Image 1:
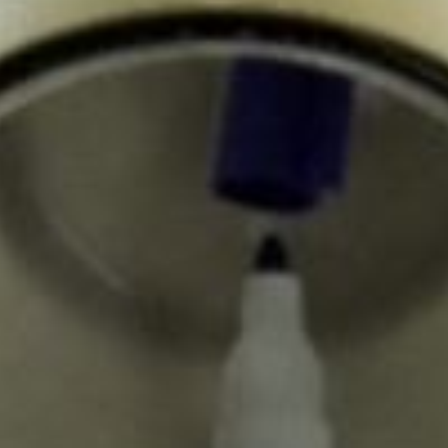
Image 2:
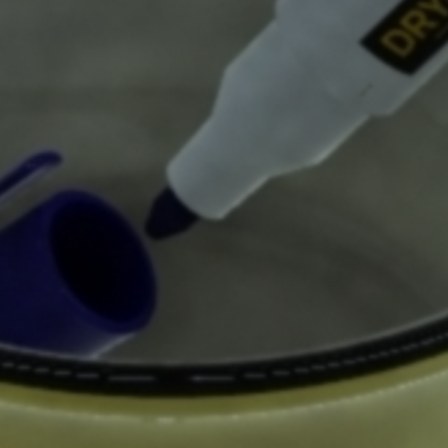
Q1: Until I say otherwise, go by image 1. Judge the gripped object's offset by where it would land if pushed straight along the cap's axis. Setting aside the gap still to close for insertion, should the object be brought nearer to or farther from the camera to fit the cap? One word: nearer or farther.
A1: nearer
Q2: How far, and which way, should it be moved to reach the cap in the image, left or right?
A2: 2 mm left
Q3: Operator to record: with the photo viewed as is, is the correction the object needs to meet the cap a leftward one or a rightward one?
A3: Leftward
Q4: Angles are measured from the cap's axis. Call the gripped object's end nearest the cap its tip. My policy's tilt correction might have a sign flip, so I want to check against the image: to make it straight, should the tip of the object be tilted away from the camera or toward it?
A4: The tip should be tilted toward the camera.
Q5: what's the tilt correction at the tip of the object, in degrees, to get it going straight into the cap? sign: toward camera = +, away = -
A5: +7°
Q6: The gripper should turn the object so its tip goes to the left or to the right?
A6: So the tip goes to the right.
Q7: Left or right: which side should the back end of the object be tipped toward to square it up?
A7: Left
